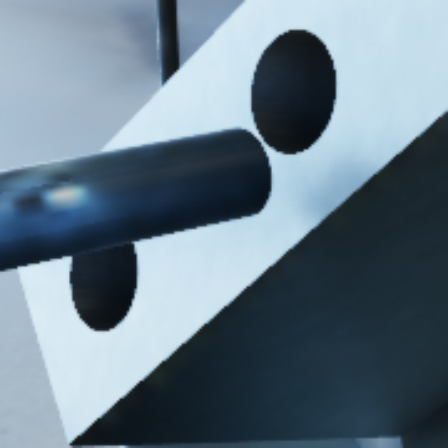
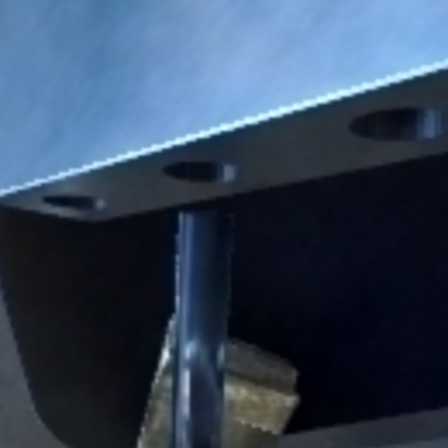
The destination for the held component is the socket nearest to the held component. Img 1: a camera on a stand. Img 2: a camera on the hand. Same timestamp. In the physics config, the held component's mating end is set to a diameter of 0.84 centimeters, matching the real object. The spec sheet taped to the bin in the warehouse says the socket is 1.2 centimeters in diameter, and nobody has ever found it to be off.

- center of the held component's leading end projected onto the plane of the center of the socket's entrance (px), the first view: [280, 174]
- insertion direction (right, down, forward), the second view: [0.04, -0.99, 0.09]
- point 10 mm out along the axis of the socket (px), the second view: [200, 239]

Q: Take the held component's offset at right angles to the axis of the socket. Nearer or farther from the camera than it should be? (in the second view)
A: farther

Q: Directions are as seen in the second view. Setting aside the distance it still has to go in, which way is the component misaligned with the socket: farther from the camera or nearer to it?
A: Farther

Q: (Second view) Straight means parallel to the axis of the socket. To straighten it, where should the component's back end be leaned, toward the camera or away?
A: It should be leaned toward the camera.
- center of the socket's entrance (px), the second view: [202, 172]
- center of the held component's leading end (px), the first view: [245, 171]
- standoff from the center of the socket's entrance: 4.4 mm
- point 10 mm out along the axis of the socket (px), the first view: [213, 80]
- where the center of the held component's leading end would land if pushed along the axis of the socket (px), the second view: [207, 185]
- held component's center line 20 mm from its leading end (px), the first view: [67, 207]
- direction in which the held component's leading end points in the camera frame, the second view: [0.05, -0.99, -0.14]
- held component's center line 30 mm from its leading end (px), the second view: [197, 398]
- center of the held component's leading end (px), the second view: [206, 212]
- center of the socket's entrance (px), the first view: [292, 91]

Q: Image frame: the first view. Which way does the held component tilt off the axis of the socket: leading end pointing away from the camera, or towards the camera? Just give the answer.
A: towards

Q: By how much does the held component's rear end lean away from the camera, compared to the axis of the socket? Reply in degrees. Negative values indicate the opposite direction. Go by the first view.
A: 3

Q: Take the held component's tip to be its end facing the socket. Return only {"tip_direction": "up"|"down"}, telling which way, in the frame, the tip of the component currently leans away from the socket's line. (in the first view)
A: {"tip_direction": "up"}

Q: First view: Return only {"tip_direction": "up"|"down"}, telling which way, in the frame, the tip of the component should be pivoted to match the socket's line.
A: {"tip_direction": "down"}
